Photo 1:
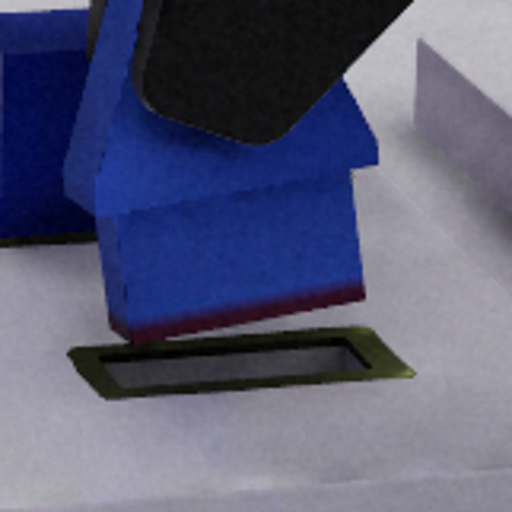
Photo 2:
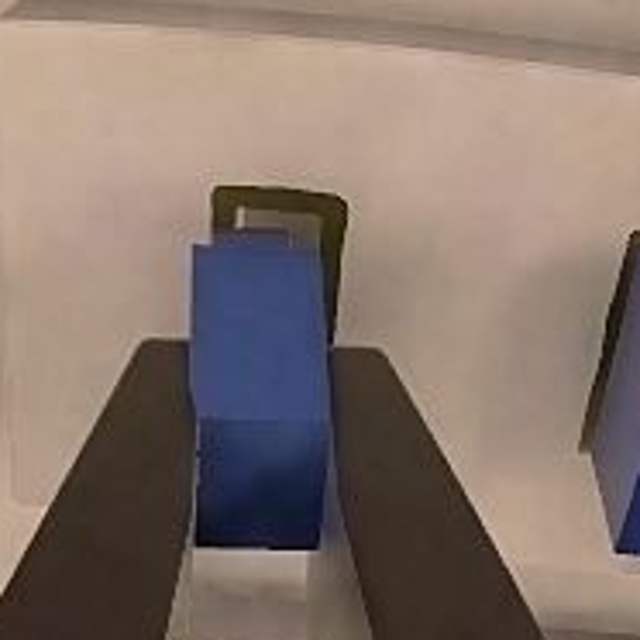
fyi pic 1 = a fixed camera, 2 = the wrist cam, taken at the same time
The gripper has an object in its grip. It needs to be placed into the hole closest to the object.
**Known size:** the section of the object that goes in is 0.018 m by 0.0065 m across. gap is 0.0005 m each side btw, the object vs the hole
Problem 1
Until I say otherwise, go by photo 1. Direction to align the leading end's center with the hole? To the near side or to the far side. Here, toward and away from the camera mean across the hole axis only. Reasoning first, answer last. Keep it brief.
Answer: Photo 1: leading end at (236, 314), hole at (234, 362)
Photo 2: leading end at (247, 329), hole at (271, 312)
Let g be the gap along the axis, d the offset away from photo 1's camera, and s the offset to the right in photo 1
s ≈ 0.1 mm
In photo 1 it looks 3.5 mm out along the axis: 0.94 g + 0.34 d = 3.5
In photo 2 it looks -1.8 mm across the axis (right is positive): 0.98 d - 0.19 s = -1.8
Solving: g = 4.4 mm, d = -1.8 mm
Answer: far side
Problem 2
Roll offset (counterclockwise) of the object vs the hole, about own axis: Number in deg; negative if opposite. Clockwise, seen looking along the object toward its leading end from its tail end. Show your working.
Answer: Across its leading end, its midline runs from (119, 337) to (352, 291)
Matched to the hole, that would run from (118, 335) to (354, 292)
So it's rolled about 3° counterclockwise
Answer: 3
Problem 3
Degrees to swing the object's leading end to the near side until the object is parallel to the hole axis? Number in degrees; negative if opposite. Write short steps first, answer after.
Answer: If it were straight, the object would be seen about 71° from end-on
It's seen about 76° from end-on
Its tail end leans 76 - 71 = 5° to the far side, so its leading end points to the near side
Answer: -5
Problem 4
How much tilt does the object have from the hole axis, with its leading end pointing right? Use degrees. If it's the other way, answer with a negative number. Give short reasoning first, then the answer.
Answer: Leading end at (236, 314)
10 mm back along its center line: (220, 181)
If it were straight, that would be at (239, 183)
The difference has a component of 19.1 px left
At about 13.82 px/mm, that's 19.1 / 13.82 = 1.4 mm
Its tail end leans asin(1.4 / 10) = 8° that way, so its leading end points right
Answer: 8
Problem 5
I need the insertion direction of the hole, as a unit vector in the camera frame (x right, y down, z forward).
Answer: [0.00, 0.94, 0.35]
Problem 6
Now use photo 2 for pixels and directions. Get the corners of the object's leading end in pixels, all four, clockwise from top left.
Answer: (210, 227), (288, 227), (280, 424), (208, 423)
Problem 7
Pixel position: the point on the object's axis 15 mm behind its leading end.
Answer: (253, 407)
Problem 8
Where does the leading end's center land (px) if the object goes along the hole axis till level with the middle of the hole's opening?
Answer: (252, 306)
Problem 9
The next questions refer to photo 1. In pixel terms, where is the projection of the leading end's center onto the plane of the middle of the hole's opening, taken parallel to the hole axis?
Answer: (235, 370)
